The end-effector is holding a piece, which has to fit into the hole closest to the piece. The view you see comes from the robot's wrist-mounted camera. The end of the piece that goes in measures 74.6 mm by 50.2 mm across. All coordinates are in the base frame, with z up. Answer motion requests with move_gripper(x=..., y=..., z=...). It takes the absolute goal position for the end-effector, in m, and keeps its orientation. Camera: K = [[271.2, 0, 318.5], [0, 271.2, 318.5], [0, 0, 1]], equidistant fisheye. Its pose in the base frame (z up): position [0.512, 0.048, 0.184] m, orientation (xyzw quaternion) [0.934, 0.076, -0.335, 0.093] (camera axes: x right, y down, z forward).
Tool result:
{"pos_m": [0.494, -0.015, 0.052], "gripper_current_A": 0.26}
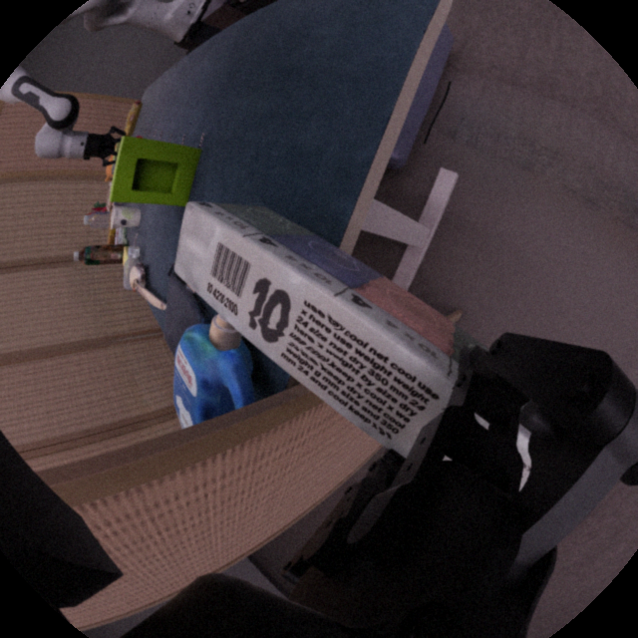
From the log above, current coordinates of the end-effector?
[0.494, -0.015, 0.052]
